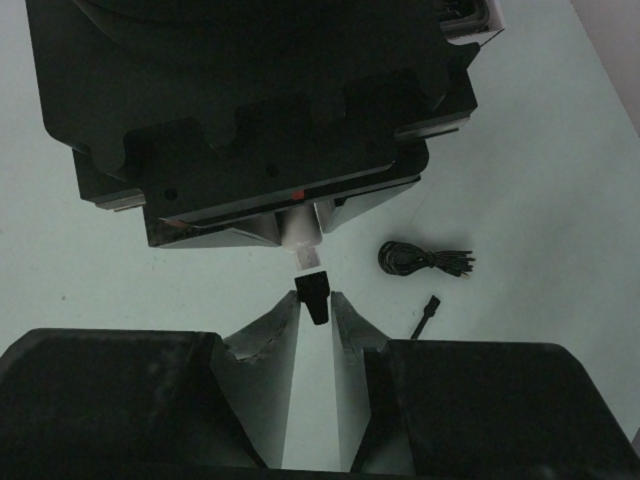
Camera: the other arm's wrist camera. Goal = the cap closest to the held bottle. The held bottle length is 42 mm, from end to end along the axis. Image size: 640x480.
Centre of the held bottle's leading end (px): (309, 268)
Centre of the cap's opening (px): (309, 274)
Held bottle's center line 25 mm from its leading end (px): (296, 219)
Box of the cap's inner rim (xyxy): [296, 270, 323, 277]
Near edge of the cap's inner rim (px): (310, 274)
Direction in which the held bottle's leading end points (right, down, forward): [0.25, 0.96, -0.09]
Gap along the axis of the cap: 3 mm
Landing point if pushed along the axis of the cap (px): (310, 274)
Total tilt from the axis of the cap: 1°
